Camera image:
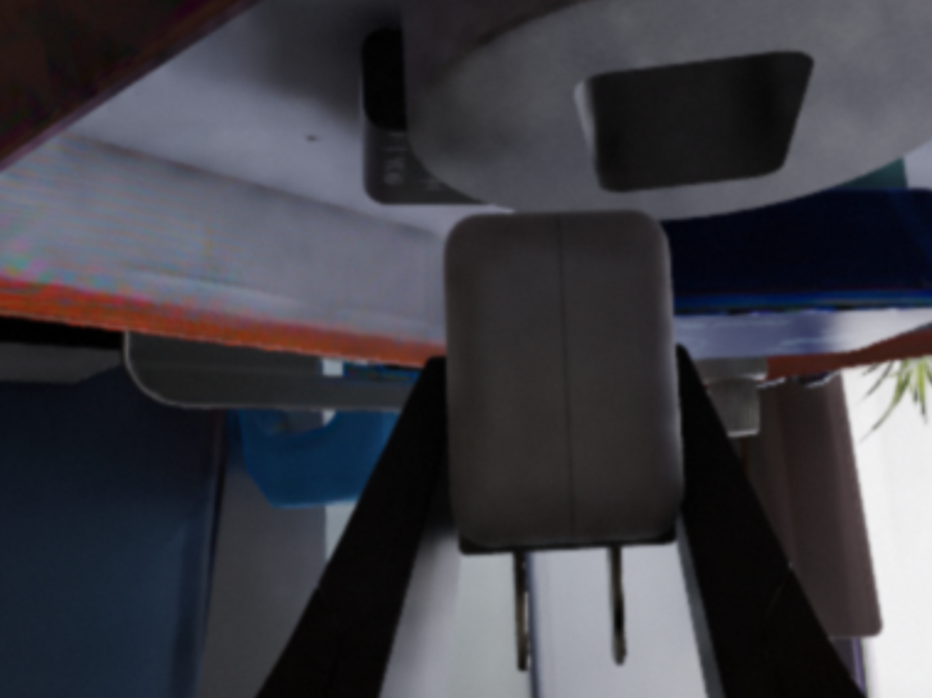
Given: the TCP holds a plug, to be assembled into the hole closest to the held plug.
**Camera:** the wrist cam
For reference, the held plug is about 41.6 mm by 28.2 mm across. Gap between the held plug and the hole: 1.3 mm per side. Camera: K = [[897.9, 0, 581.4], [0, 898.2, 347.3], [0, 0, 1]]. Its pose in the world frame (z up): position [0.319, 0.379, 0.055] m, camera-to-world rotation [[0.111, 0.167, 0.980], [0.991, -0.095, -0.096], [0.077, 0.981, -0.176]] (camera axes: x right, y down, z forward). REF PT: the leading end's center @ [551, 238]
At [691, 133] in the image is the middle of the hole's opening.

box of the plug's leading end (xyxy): [450, 200, 657, 268]
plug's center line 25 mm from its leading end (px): [559, 413]
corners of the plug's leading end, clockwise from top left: [450, 206], [657, 200], [626, 263], [468, 268]
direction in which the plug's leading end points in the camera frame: [-0.05, -0.99, 0.12]
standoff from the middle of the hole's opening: 15 mm
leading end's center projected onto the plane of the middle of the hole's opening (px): [544, 142]
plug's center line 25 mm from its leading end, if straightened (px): [563, 412]
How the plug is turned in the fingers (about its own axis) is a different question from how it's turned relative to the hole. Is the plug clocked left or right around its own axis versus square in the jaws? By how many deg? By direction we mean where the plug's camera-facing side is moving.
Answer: right, 7 deg
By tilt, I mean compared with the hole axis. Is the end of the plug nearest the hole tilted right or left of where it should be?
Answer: right
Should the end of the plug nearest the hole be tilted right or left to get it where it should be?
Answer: left
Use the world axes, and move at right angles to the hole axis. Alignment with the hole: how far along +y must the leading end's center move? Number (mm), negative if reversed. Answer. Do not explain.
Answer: 22
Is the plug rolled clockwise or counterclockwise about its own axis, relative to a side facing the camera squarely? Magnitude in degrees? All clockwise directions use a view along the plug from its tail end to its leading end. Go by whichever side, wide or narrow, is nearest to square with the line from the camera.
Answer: clockwise, 2 deg
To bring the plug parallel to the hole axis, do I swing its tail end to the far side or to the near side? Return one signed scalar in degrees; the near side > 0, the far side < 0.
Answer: 3
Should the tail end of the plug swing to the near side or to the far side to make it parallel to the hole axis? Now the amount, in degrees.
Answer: near side, 3 deg
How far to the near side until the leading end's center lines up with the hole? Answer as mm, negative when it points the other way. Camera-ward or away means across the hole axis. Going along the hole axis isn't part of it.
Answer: -2
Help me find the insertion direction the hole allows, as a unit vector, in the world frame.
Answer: [0.00, 0.00, -1.00]
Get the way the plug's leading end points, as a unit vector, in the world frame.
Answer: [-0.05, 0.03, -1.00]
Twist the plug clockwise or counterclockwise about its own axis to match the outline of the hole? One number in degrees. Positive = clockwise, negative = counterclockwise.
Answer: -10
